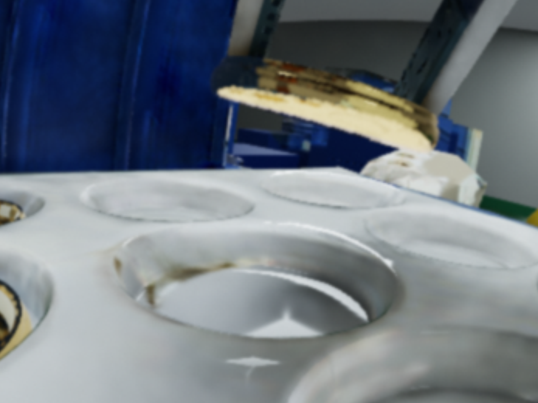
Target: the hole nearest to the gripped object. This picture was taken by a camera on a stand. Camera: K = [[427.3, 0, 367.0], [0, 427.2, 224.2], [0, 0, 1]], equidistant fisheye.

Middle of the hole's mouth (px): (258, 261)
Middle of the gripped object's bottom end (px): (319, 124)
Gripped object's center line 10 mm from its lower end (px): (329, 91)
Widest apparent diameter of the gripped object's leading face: 229 px
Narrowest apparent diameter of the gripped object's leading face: 5 px
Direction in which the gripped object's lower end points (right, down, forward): [-0.28, 0.94, 0.18]
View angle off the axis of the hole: 70 degrees
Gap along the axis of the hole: 4.1 cm
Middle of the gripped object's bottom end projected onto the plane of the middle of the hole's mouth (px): (301, 258)
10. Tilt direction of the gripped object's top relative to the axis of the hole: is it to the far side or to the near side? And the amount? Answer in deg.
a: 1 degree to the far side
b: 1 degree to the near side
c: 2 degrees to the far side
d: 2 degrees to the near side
c
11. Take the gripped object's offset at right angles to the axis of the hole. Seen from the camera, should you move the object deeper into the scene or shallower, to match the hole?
Shallower
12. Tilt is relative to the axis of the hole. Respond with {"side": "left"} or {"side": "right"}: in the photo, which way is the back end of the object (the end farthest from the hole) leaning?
{"side": "right"}
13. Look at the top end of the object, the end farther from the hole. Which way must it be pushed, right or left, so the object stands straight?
Left
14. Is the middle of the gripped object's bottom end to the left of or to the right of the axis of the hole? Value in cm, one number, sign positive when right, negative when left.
+1.3
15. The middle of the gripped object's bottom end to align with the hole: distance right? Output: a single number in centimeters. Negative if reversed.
-1.3
